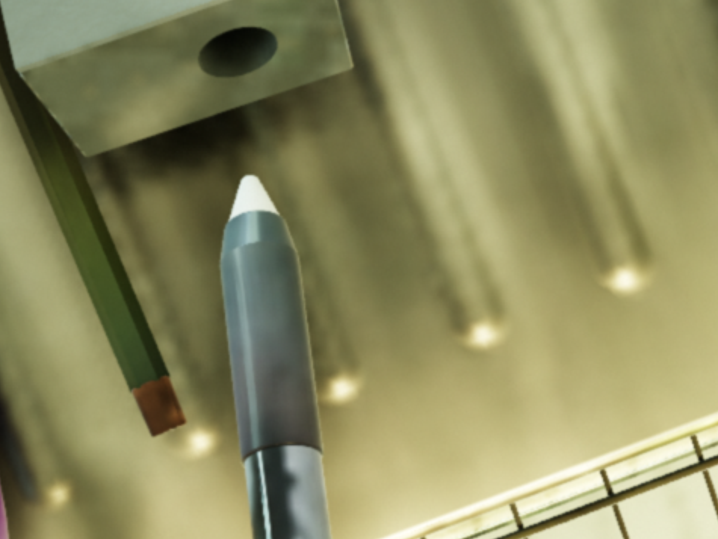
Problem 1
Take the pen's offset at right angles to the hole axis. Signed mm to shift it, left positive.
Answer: -3.2 mm
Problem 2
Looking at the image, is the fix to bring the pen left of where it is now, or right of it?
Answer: The fix is to bring it right.
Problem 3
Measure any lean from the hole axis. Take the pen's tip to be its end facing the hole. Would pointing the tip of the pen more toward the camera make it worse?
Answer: No
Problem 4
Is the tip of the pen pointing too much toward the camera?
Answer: No
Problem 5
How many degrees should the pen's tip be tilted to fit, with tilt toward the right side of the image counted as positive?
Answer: -7°
